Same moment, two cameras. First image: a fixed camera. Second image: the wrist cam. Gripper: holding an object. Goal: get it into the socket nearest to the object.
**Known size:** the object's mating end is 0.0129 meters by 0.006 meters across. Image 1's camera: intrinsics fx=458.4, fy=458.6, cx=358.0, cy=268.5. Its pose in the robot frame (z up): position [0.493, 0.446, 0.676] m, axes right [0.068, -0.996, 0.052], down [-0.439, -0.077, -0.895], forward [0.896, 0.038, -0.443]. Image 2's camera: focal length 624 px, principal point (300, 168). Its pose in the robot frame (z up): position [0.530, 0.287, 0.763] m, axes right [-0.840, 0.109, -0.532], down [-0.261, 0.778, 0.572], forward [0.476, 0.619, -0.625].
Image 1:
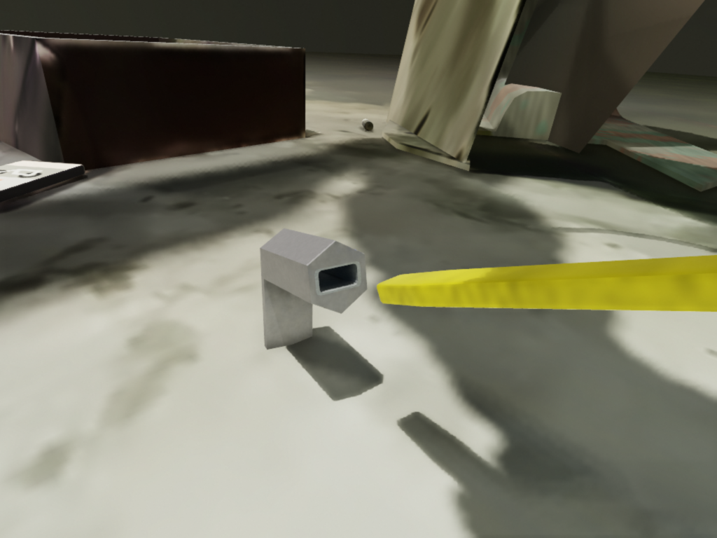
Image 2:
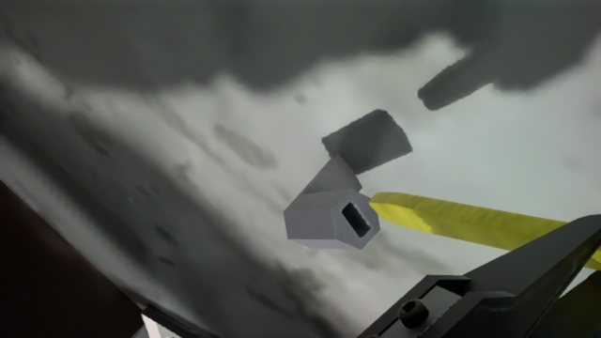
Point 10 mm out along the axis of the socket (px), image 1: (354, 284)
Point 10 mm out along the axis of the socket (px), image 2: (370, 218)
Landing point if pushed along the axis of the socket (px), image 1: (353, 275)
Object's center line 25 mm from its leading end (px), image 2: (412, 212)

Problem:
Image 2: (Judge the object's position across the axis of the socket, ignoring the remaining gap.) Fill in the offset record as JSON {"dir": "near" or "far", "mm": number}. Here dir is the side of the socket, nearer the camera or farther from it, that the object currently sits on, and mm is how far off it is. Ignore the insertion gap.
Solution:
{"dir": "near", "mm": 3}

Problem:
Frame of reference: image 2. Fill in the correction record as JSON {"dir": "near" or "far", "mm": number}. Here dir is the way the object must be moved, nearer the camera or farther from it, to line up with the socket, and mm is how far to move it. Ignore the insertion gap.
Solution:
{"dir": "far", "mm": 3}

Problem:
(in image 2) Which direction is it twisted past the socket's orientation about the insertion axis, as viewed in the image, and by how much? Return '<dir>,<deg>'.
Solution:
counterclockwise,7

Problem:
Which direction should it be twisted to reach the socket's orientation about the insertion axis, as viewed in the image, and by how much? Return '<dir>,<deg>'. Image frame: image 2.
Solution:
clockwise,7
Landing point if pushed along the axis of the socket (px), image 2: (349, 208)
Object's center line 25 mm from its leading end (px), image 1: (448, 287)
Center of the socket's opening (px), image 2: (356, 219)
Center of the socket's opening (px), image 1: (338, 278)
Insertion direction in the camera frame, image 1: [-0.52, -0.17, 0.84]
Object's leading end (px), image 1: (390, 288)
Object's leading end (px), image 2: (380, 205)
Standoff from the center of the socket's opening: 21 mm
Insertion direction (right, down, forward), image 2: [-0.47, 0.09, 0.88]

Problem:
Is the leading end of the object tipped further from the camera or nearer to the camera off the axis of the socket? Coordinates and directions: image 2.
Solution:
Further
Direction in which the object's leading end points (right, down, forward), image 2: [-0.30, -0.03, 0.95]

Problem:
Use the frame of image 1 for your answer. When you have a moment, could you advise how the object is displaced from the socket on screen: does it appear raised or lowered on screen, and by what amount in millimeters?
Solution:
Raised, 2 mm

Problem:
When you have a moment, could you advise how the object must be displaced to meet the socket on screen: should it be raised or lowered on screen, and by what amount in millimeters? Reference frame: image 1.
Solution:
Lowered, 2 mm
